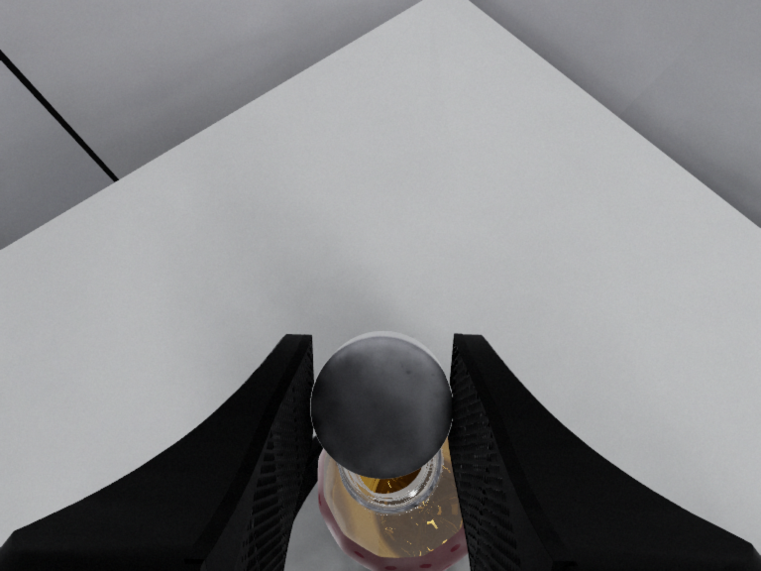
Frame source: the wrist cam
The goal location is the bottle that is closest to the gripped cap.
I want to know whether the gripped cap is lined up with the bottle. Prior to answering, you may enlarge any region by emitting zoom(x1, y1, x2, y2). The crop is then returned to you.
zoom(250, 301, 520, 571)
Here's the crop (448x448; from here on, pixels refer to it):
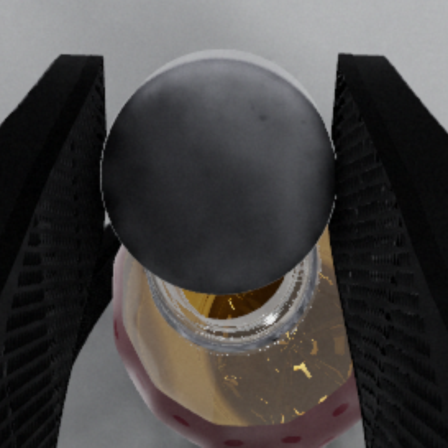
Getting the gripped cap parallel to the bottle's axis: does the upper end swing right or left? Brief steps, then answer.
Leading end at (221, 157)
10 mm back along its center line: (218, 174)
If it were straight, that would be at (212, 138)
The difference has a component of 5.6 px right
At about 7.71 px/mm, that's 5.6 / 7.71 = 0.7 mm
Its upper end leans asin(0.7 / 10) = 4° that way, so its leading end points left
Final answer: left
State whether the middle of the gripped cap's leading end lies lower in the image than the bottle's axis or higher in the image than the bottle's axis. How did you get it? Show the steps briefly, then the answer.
Leading end at (221, 157), bottle at (223, 243)
Gap along the axis ≈ 25.1 mm
Pushed straight on, it lands at (239, 196)
Its miss has a component of 46.9 px up in the image
Scale that way ≈ 6.3 px/mm
Offset = 46.9 / 6.3 = 7.4 mm
Final answer: higher
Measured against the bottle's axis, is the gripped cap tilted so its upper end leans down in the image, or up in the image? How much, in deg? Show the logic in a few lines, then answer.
Leading end at (221, 157)
10 mm back along its center line: (218, 174)
If it were straight, that would be at (212, 138)
The difference has a component of 34.0 px down in the image
At about 7.69 px/mm, that's 34.0 / 7.69 = 4.4 mm
Its upper end leans asin(4.4 / 10) = 26° that way, so its leading end points up in the image
Final answer: 26 degrees down
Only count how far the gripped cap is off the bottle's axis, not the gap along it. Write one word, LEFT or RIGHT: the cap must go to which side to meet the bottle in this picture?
LEFT
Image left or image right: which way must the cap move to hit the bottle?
Image left
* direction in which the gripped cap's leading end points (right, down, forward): [0.04, -0.01, 1.00]
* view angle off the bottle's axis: 12 degrees
